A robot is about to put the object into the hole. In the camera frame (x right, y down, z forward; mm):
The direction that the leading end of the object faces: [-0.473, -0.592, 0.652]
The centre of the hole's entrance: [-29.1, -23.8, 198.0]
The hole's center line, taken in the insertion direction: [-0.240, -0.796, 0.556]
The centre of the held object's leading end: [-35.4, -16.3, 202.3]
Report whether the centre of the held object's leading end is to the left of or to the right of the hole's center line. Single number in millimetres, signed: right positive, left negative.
-7
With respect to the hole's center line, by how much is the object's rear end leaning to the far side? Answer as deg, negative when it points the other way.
-12
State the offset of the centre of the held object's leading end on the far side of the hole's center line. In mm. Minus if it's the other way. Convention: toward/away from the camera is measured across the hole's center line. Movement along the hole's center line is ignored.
8
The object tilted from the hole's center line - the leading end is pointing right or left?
Left
